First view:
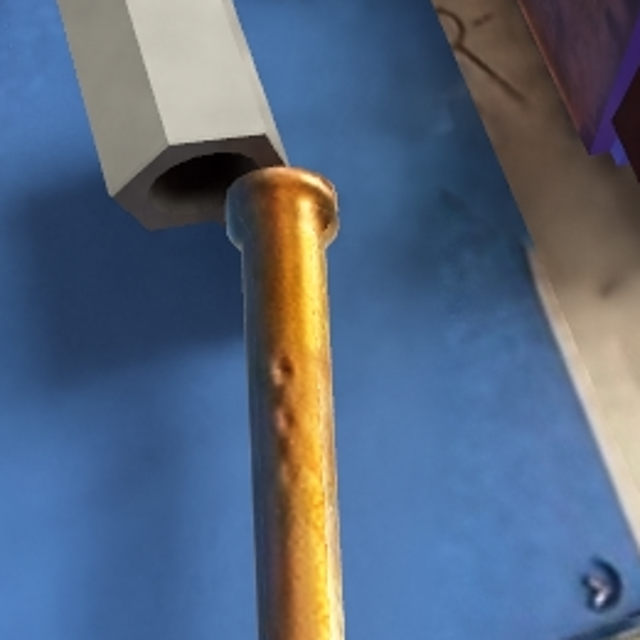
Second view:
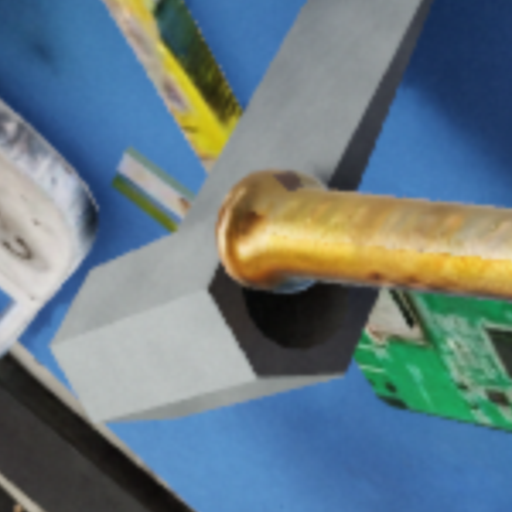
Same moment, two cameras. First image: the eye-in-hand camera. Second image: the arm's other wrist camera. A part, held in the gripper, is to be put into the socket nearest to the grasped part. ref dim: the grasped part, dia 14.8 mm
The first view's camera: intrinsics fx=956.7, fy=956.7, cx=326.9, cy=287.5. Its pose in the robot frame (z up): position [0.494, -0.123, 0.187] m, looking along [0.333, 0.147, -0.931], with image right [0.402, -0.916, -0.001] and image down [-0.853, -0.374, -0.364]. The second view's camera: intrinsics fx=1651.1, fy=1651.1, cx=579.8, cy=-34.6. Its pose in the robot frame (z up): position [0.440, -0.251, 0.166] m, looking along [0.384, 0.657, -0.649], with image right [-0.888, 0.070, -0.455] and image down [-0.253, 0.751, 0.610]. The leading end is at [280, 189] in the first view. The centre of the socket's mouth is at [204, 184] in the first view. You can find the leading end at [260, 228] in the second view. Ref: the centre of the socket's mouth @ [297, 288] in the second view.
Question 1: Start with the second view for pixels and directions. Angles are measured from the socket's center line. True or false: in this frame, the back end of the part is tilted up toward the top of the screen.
False
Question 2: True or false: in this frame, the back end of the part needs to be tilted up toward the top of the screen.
True
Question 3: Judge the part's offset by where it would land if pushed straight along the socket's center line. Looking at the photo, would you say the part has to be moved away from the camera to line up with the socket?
Yes
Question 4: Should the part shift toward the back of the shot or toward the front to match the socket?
Toward the back
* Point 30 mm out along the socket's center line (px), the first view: [267, 387]
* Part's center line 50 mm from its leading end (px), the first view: [297, 563]
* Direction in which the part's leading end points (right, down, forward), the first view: [-0.06, -0.89, 0.46]
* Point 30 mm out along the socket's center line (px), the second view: [426, 244]
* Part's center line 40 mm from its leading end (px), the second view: [471, 251]
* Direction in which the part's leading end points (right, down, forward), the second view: [-0.71, 0.05, 0.71]
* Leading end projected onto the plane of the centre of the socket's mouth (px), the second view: [246, 234]
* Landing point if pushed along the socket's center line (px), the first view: [272, 166]
